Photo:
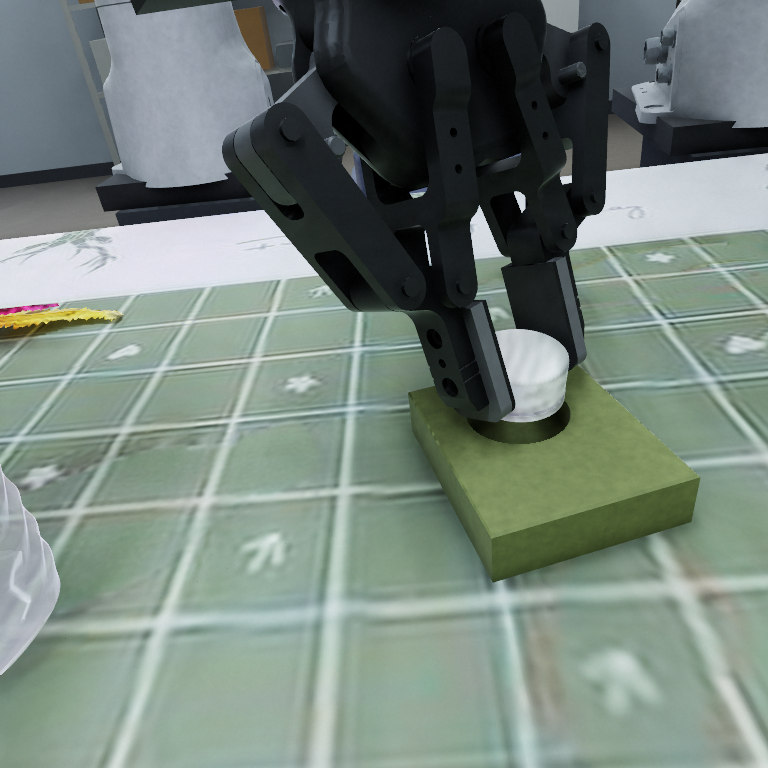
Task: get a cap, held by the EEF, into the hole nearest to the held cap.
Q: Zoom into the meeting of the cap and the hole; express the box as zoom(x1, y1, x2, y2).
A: zoom(430, 310, 620, 500)
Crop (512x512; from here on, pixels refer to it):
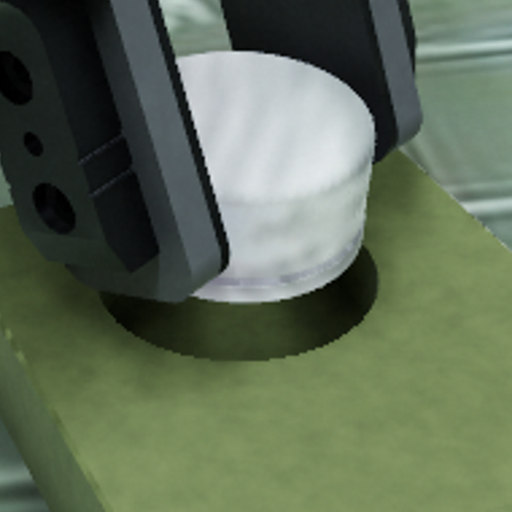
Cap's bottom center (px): (233,222)
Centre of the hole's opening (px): (235,274)
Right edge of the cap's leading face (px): (362,228)
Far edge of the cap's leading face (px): (233,149)
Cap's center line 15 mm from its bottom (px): (241,123)
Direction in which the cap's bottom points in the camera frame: [0.06, 0.80, 0.60]
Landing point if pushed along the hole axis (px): (233,274)
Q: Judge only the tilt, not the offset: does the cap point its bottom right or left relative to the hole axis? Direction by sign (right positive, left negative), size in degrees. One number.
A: -4
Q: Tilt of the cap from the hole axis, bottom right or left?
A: Left
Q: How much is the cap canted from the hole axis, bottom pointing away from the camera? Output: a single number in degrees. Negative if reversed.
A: 4
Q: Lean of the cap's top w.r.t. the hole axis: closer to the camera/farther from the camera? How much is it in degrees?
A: Closer, 4°
